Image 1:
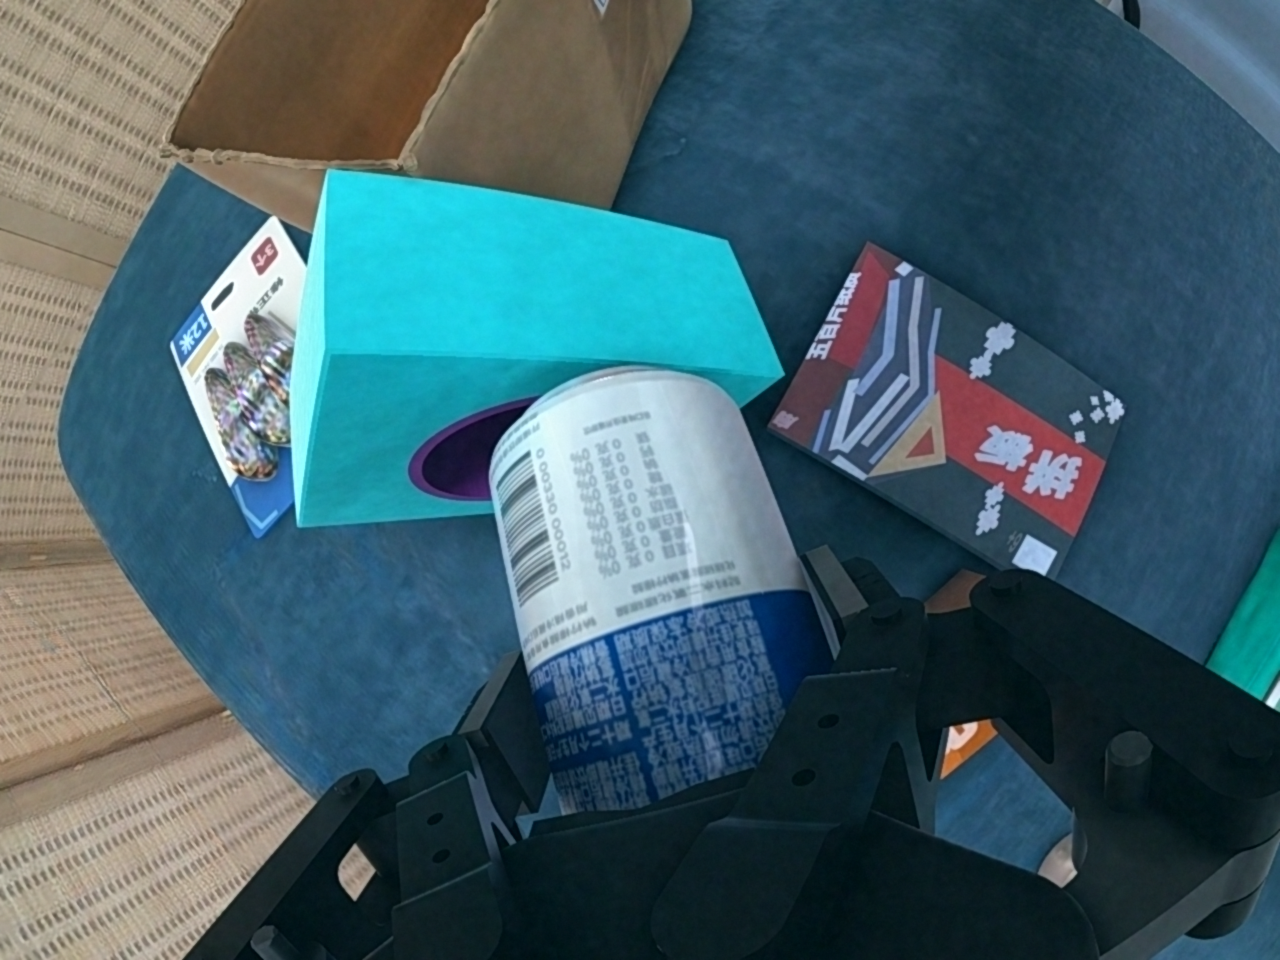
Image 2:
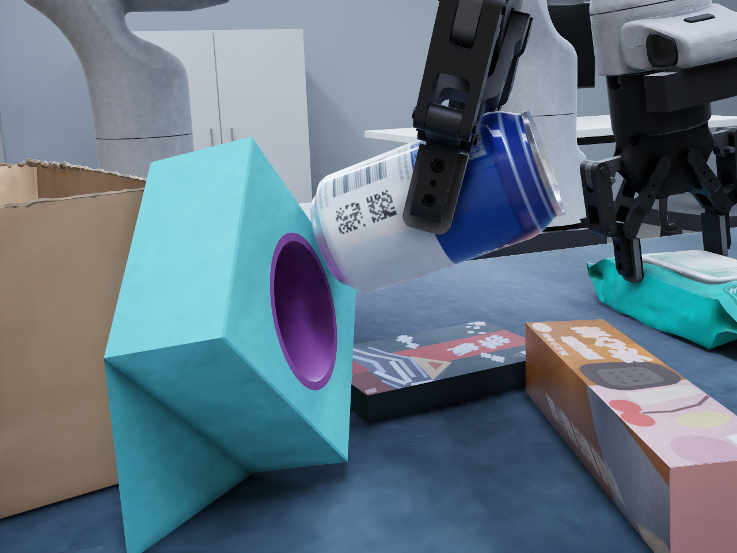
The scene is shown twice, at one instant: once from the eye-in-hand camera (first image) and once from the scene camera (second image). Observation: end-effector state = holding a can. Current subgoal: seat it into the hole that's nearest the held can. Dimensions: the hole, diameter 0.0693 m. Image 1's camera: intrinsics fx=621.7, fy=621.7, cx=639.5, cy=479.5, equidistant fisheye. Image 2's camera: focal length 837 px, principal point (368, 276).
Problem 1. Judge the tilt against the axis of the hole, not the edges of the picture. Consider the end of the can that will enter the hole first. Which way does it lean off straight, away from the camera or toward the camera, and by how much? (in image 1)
Away from the camera, 8°
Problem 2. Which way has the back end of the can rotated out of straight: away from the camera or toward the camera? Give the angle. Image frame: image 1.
Toward the camera, 8°
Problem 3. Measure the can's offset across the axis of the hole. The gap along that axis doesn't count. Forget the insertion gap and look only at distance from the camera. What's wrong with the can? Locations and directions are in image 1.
Too close to the camera.
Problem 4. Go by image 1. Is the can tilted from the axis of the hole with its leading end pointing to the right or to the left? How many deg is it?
0 deg
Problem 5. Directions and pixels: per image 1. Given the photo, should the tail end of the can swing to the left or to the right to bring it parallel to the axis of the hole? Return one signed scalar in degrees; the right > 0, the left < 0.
0
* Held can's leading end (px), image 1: (608, 424)
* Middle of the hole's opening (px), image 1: (532, 455)
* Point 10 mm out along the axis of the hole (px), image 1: (539, 484)
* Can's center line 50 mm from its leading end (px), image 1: (662, 612)
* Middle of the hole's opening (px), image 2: (306, 310)
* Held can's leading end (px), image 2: (332, 240)
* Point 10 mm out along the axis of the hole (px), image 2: (325, 307)
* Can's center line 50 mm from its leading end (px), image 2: (422, 207)
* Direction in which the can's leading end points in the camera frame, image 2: [-0.90, 0.31, 0.30]
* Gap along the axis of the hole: 10.8 mm
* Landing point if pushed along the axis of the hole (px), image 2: (313, 244)
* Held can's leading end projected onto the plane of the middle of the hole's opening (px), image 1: (598, 387)
